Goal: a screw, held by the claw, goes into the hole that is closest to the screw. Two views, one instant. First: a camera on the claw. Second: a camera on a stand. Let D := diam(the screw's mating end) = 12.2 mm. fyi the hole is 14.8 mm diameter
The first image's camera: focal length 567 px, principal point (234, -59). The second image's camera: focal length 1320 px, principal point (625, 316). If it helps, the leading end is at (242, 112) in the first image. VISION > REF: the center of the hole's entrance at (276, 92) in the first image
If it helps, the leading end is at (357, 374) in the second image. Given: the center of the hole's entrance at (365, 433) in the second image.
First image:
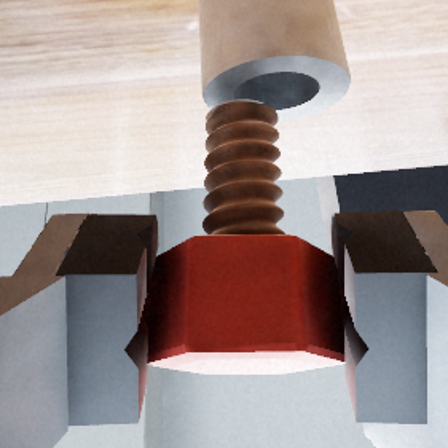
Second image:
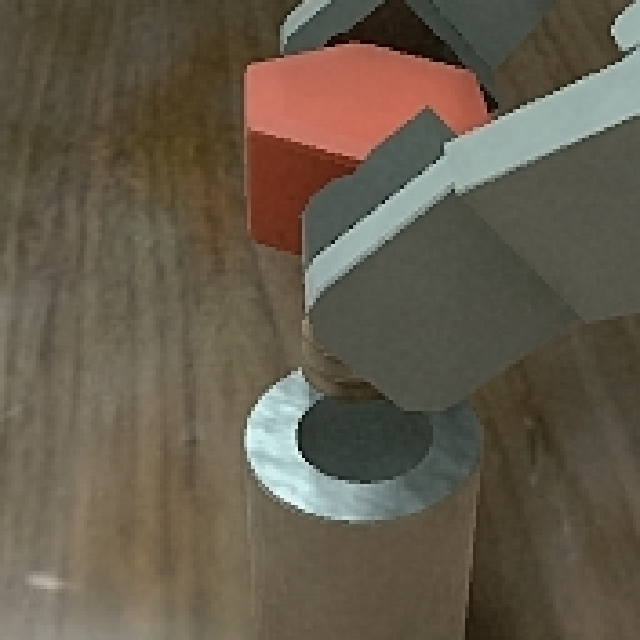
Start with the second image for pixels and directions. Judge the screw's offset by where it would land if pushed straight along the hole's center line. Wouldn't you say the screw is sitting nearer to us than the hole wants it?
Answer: No
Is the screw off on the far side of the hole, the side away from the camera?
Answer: Yes
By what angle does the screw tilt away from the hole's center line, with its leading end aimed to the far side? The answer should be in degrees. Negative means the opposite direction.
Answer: -4
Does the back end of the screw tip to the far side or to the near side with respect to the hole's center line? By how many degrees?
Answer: Far side, 4°
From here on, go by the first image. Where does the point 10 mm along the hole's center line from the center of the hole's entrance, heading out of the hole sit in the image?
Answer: (284, 150)
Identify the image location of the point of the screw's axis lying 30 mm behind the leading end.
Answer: (245, 326)
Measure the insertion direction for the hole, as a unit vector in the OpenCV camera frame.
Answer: [-0.07, -0.76, 0.65]
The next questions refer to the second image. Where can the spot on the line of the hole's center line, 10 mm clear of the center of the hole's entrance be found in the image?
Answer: (366, 365)
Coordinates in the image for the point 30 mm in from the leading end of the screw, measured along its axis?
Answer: (367, 135)
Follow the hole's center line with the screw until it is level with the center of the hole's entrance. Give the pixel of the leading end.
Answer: (357, 394)
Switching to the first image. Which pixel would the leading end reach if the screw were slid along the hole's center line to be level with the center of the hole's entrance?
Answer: (240, 95)
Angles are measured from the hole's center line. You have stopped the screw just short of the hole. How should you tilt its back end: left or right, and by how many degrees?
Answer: Right, 4°
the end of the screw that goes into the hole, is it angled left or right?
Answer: right
